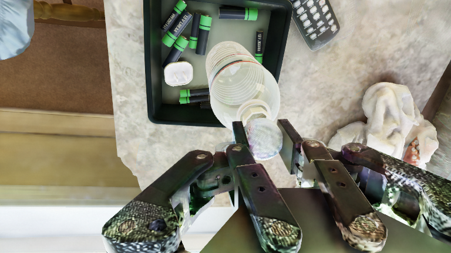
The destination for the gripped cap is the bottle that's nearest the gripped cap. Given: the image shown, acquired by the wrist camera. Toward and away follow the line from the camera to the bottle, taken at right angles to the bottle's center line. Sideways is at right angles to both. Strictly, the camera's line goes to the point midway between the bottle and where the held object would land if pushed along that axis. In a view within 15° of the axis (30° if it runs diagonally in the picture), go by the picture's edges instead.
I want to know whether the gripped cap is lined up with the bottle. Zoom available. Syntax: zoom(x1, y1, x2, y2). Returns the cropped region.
zoom(210, 70, 310, 170)
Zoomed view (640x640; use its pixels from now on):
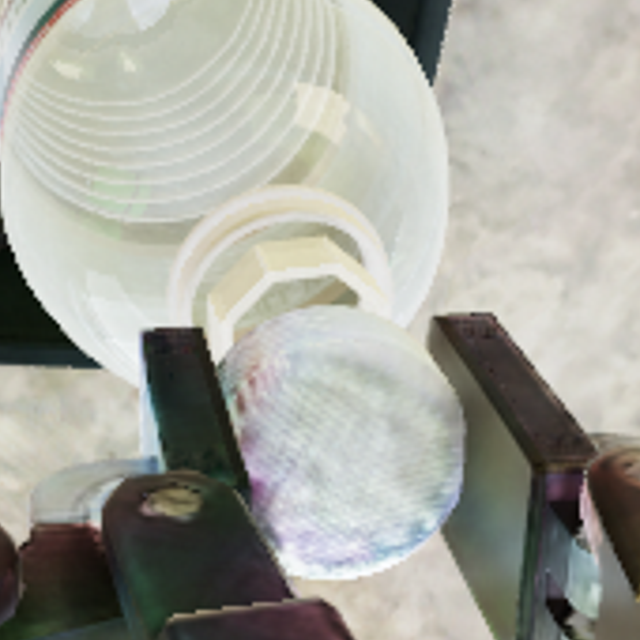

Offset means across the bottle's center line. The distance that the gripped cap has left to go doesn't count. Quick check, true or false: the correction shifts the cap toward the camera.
False

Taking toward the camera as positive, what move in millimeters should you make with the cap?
-2 mm

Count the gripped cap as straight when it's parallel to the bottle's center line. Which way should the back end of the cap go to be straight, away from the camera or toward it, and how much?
Away from the camera, 9.5 degrees.

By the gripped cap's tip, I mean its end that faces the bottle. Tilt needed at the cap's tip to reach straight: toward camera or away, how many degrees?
Toward, 9.5°

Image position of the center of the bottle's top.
(305, 344)

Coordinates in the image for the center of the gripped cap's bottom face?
(321, 426)

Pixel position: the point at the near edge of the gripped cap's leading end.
(268, 318)

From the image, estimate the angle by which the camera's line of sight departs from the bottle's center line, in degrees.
31.2

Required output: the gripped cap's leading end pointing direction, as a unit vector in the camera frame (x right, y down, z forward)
[-0.06, -0.33, 0.94]

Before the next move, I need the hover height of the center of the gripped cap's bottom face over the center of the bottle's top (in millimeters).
20

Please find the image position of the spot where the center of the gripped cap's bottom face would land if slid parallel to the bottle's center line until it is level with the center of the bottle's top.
(279, 338)
